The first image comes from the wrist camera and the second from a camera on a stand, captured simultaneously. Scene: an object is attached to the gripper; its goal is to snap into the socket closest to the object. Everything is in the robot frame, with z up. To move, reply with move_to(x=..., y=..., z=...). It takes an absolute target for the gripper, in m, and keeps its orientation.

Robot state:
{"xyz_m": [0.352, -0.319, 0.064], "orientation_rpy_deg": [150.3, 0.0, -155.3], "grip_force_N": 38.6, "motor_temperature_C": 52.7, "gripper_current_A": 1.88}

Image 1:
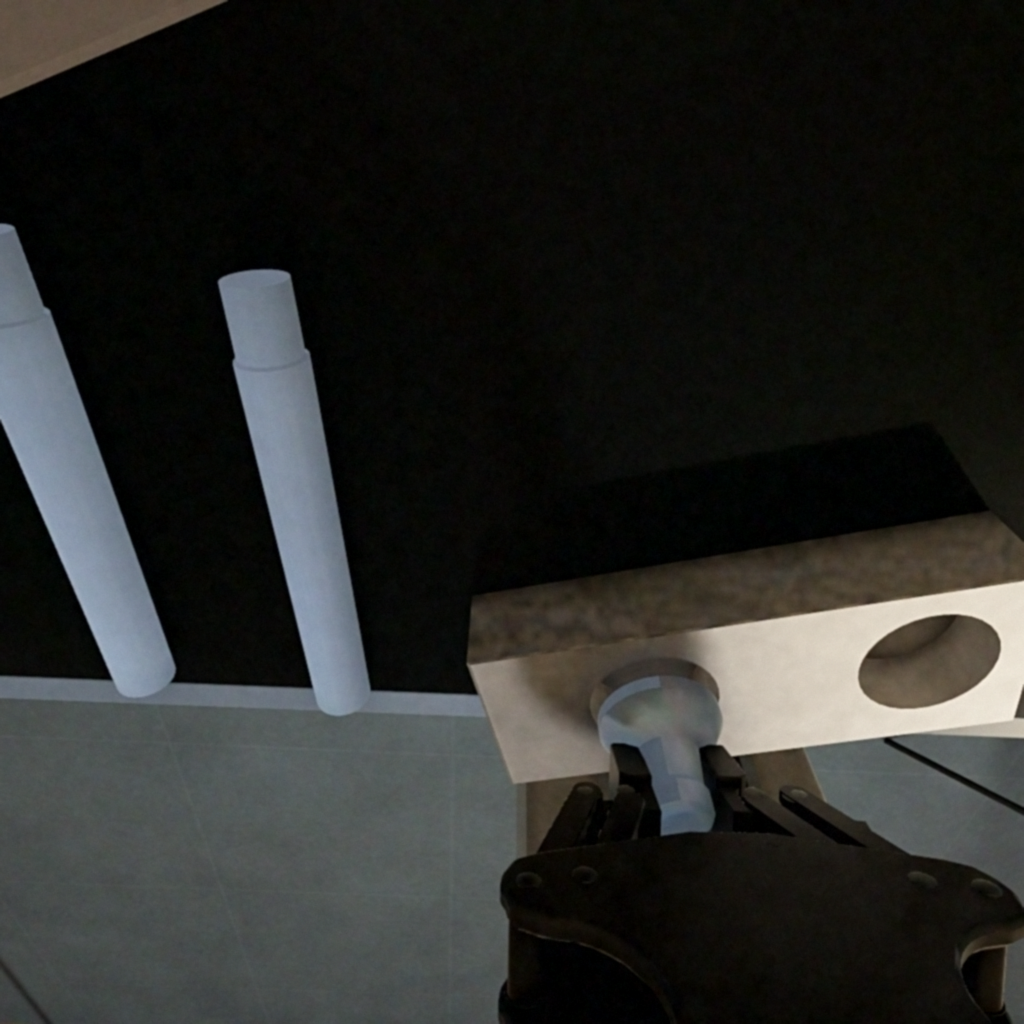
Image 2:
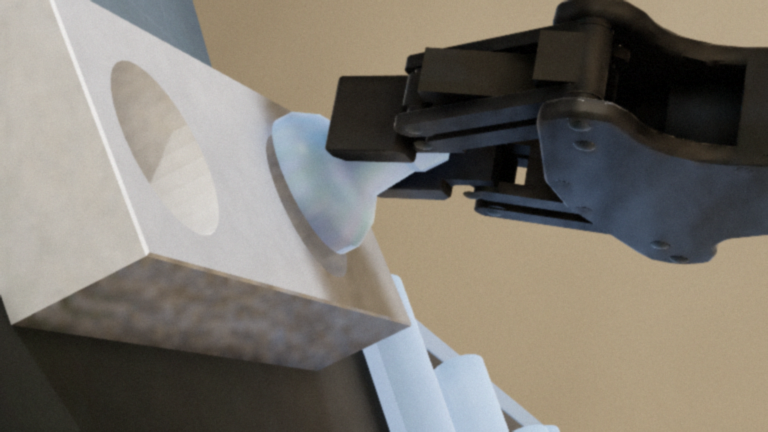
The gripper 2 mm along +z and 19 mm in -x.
move_to(x=0.333, y=-0.319, z=0.066)
